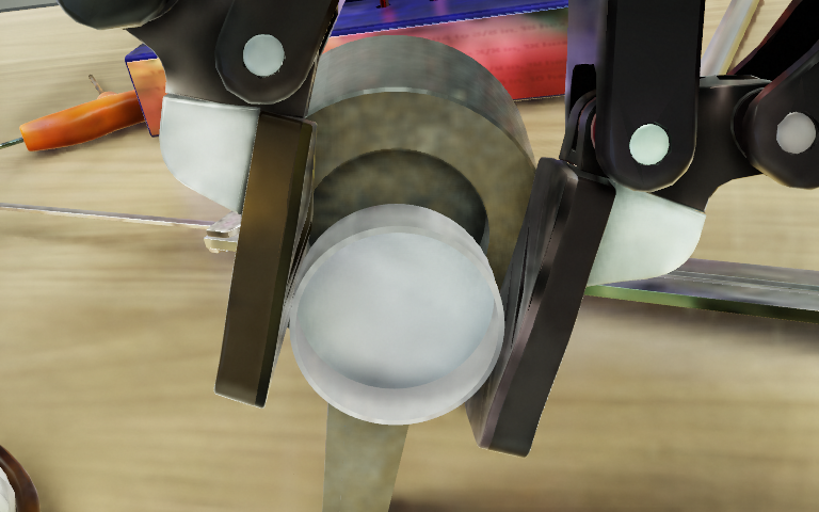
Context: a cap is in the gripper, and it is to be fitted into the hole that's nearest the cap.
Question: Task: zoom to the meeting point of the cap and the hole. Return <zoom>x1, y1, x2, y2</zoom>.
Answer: <zoom>210, 50, 580, 420</zoom>
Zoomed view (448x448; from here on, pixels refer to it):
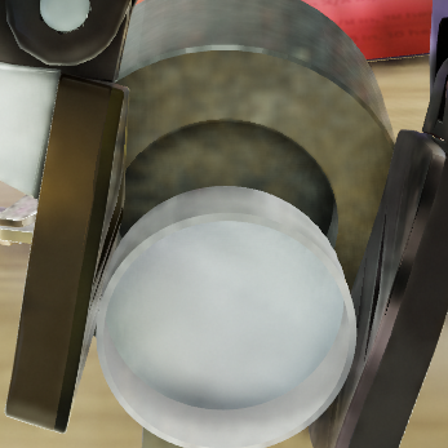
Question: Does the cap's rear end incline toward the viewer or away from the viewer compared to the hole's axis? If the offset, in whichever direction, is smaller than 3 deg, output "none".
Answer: Toward
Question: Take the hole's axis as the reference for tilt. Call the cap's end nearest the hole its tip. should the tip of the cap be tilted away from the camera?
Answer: no
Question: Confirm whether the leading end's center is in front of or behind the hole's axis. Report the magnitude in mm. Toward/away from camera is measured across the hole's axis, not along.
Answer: Behind, 0.2 mm
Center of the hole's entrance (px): (224, 225)
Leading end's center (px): (224, 298)
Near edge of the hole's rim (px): (222, 119)
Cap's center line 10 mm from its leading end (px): (226, 332)
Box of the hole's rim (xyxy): [110, 119, 338, 325]
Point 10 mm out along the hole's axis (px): (224, 262)
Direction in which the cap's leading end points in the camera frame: [-0.04, -0.33, 0.94]
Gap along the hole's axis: 18.6 mm
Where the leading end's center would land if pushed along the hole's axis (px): (223, 227)
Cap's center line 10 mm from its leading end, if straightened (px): (224, 342)
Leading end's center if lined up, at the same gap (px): (225, 296)
